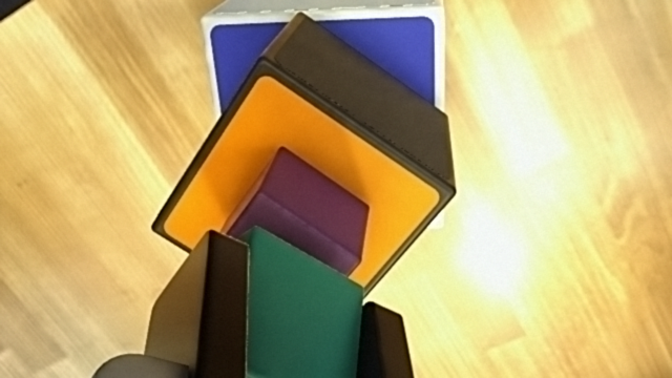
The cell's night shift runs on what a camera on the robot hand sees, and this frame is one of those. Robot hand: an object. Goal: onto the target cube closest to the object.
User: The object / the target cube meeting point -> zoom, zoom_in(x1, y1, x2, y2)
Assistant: zoom_in(80, 28, 430, 378)
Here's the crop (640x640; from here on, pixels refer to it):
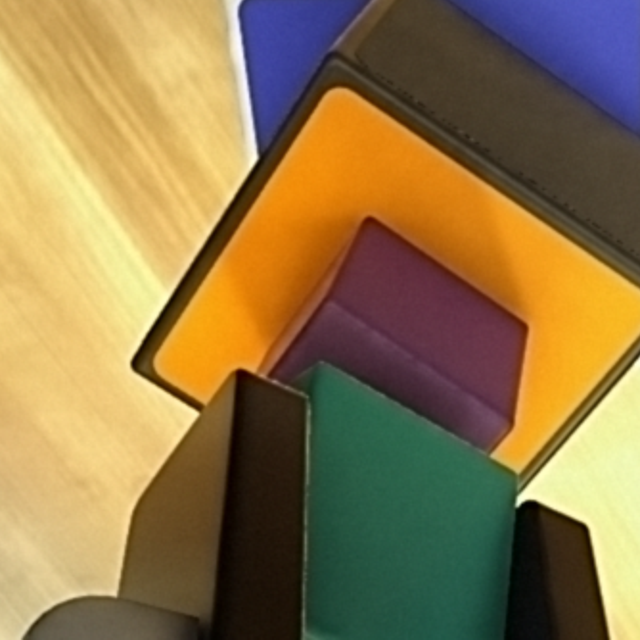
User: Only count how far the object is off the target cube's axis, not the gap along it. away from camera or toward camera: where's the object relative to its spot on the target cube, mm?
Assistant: toward camera, 4.4 mm
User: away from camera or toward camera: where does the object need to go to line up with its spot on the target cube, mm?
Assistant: away from camera, 4.4 mm
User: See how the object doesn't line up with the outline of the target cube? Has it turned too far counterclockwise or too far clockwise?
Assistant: clockwise
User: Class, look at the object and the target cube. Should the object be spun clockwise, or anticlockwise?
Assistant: anticlockwise
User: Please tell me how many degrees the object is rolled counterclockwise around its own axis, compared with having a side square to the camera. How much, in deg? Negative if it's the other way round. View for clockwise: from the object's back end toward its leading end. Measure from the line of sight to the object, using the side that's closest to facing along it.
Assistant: -31
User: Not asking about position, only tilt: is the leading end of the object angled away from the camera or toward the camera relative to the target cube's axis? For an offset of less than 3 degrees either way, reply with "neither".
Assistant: Toward
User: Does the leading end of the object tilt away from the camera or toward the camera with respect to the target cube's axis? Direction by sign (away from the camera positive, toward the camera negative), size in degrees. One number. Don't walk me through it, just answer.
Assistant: -24
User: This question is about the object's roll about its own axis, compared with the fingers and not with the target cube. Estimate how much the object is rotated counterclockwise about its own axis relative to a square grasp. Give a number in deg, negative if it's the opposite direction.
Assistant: -7
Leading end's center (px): (349, 461)
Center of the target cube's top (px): (359, 442)
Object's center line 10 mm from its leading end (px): (332, 549)
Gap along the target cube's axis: 10.5 mm
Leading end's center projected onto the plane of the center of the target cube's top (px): (368, 409)
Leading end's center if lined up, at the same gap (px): (340, 496)
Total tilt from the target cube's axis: 25 degrees
